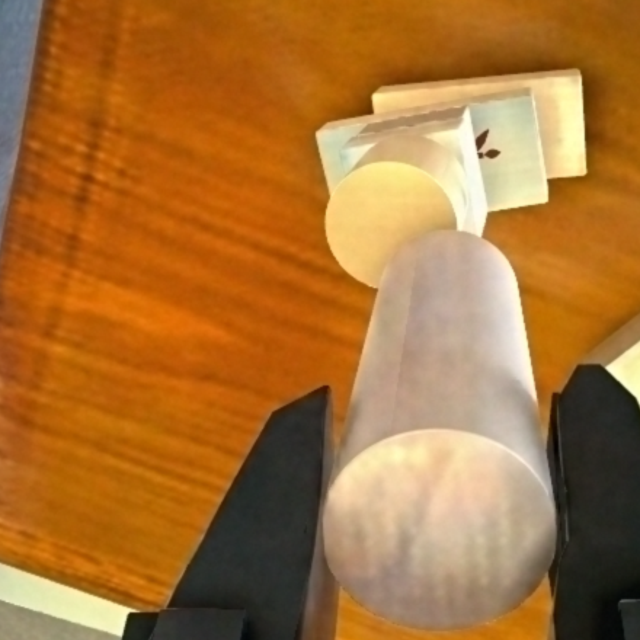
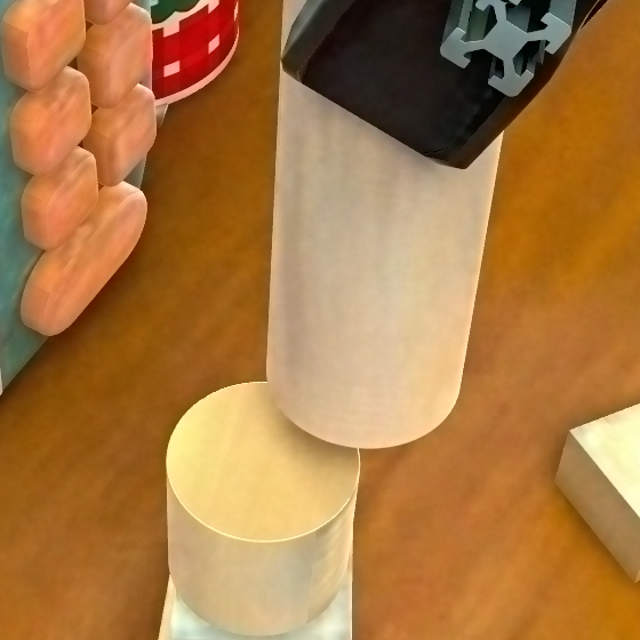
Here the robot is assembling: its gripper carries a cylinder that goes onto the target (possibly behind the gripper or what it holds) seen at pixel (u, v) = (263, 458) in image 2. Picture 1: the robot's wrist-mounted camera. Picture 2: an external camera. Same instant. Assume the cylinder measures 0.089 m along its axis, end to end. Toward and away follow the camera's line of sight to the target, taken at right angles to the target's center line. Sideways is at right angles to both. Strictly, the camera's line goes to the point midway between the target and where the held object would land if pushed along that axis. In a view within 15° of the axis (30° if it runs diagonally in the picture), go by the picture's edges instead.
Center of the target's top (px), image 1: (391, 228)
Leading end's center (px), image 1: (448, 296)
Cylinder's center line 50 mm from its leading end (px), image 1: (444, 399)
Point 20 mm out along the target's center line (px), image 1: (375, 257)
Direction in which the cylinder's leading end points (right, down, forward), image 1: [0.01, -0.35, 0.94]
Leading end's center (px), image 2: (363, 375)
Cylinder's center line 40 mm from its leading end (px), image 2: (384, 181)
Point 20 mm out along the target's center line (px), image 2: (268, 381)
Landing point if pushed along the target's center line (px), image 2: (359, 405)
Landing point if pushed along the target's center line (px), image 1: (452, 283)
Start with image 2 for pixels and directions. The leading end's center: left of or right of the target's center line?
Right
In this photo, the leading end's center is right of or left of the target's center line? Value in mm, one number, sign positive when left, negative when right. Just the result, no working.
-14.0
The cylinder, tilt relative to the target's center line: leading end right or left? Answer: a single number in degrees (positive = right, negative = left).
0
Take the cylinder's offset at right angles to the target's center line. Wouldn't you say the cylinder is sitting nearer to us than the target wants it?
No
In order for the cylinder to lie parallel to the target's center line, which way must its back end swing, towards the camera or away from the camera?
Towards
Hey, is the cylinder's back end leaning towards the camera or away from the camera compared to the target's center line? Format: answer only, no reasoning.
Away
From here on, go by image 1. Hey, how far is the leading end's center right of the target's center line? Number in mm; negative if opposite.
16.9
